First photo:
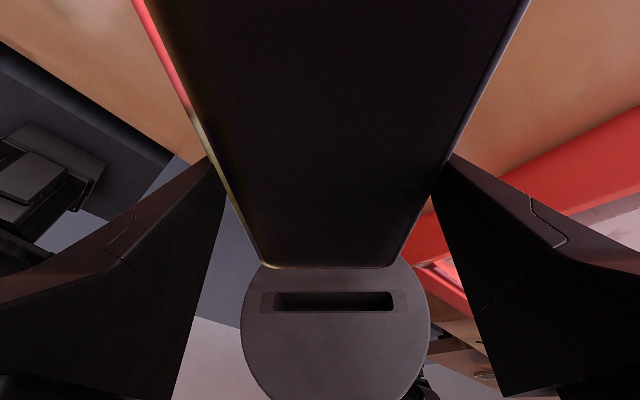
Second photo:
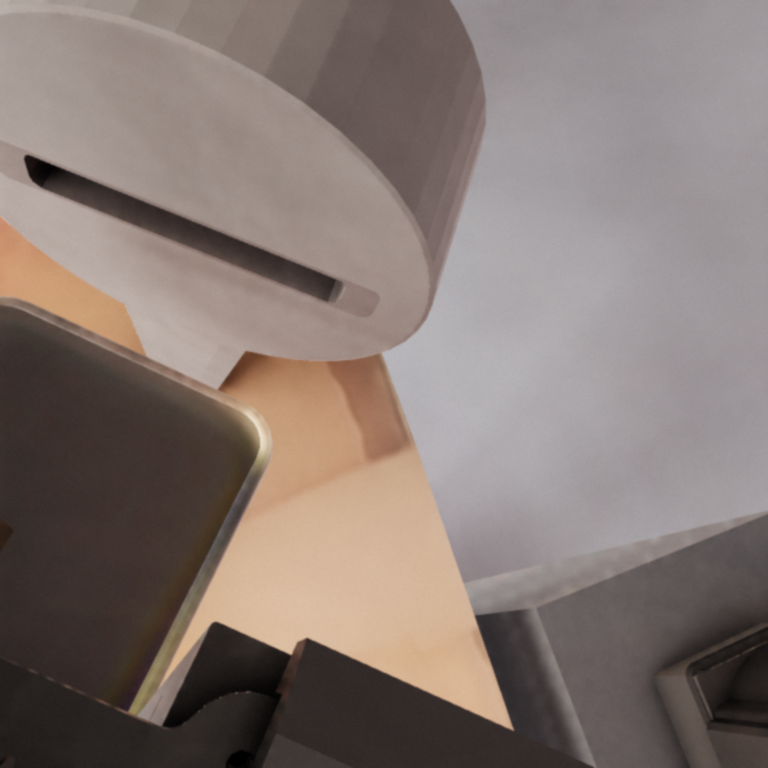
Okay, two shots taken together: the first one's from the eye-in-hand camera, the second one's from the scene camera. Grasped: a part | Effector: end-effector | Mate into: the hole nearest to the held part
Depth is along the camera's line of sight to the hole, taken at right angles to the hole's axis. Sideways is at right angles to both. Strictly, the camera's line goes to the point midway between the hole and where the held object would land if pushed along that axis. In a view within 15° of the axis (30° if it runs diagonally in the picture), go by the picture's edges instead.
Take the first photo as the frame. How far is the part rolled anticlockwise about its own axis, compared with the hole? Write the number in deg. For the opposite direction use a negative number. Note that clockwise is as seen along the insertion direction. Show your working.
Across its leading end, its midline runs from [274, 262] to [381, 262]
Matched to the hole, that would run from [274, 261] to [381, 263]
So it's rolled about 1° anticlockwise
Answer: 1

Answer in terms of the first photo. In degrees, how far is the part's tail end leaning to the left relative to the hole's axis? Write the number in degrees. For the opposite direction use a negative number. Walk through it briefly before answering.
Leading end at [327, 262]
50 mm back along its center line: [327, 217]
If it were straight, that would be at [318, 208]
The difference has a component of 7.6 px to the right
At about 2.1 px/mm, that's 7.6 / 2.1 = 3.6 mm
Its tail end leans asin(3.6 / 50) = 4° that way, so its leading end points to the left
Answer: -4

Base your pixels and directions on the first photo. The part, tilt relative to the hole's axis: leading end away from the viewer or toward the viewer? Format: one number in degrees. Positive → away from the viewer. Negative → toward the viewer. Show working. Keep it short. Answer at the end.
Leading end at [327, 262]
50 mm back along its center line: [327, 217]
If it were straight, that would be at [318, 208]
The difference has a component of 10.0 px toward the viewer
At about 1.57 px/mm, that's 10.0 / 1.57 = 6.4 mm
Its tail end leans asin(6.4 / 50) = 7° that way, so its leading end points away from the viewer
Answer: 7

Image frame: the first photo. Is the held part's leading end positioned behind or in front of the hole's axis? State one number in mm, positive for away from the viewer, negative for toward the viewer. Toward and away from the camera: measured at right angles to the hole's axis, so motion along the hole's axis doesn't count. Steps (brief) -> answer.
The first photo: leading end at [327, 262], hole at [331, 301]
The second photo: leading end at [138, 359], hole at [188, 233]
Let g be the gap along the axis, d the offset away from the first photo's camera, and s the offset to the right in the first photo
s ≈ 2.0 mm
In the first photo it looks 22.6 mm out along the axis: 0.39 g + 0.92 d - 0.01 s = 22.6
In the second photo it looks 33.0 mm out along the axis: 0.88 g + 0.44 d + 0.18 s = 33.0
Solving: g = 31.5 mm, d = 11.2 mm
Answer: 11.2

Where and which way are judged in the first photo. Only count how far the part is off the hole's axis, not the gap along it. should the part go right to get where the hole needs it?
no

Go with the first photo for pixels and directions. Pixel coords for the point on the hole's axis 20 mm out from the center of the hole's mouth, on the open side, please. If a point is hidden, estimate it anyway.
[329, 288]

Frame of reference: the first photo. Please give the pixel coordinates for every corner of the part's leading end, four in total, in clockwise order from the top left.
[275, 254], [380, 254], [382, 270], [273, 270]

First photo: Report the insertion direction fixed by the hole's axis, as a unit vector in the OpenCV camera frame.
[0.11, 0.70, 0.71]

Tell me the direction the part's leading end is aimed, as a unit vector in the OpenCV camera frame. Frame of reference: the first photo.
[0.02, 0.61, 0.79]

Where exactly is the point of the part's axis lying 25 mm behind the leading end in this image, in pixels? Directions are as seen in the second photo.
[83, 444]

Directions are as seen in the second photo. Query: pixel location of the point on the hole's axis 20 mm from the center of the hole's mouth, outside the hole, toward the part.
[156, 300]

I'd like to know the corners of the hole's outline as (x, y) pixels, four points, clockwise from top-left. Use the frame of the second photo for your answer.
[22, 152], [347, 283], [336, 305], [31, 183]

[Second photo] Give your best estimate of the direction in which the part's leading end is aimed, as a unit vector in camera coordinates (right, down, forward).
[0.34, -0.79, 0.51]

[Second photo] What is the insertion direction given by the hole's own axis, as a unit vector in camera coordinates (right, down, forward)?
[0.28, -0.87, 0.40]

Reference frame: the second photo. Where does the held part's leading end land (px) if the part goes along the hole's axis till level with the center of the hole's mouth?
[188, 256]

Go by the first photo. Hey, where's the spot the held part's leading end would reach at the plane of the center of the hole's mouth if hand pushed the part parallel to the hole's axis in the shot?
[331, 285]
